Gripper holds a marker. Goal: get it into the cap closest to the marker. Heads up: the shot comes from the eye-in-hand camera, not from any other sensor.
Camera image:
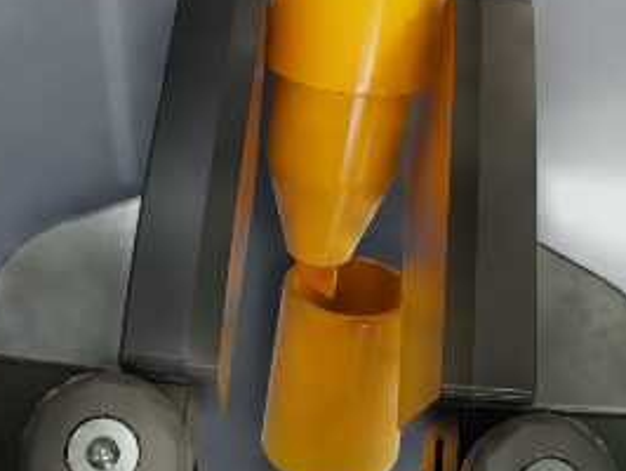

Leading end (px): (318, 292)
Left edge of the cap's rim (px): (293, 278)
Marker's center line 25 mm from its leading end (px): (349, 80)
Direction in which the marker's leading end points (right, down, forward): [-0.16, 0.90, 0.40]
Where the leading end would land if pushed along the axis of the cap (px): (316, 309)
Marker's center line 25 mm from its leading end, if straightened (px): (342, 78)
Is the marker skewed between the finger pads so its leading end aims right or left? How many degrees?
0°
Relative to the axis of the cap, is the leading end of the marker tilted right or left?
Left
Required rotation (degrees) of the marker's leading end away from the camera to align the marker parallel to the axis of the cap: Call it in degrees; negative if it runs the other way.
0
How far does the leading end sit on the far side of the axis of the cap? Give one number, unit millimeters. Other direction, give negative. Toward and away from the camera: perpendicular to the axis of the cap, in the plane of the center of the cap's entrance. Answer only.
-6.3
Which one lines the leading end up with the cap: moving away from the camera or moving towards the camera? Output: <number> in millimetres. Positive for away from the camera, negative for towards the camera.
+6.3
